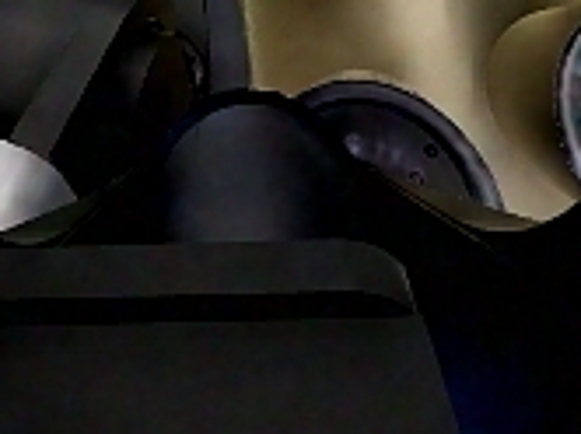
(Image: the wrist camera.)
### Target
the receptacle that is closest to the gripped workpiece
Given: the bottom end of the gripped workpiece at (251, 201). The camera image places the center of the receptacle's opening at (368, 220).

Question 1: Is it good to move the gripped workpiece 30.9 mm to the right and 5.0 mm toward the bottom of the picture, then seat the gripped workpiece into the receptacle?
No. Swing the gripped workpiece's back end 13 degrees to the left, pivoting on its leading end. Then make that move, and slide it straight in.
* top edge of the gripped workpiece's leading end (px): (248, 86)

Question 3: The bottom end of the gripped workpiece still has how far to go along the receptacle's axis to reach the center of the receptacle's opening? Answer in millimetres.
Can't tell exactly from nearly end-on: probably 4 to 24 mm. A side view would help.
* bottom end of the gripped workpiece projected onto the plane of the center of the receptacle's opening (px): (258, 192)
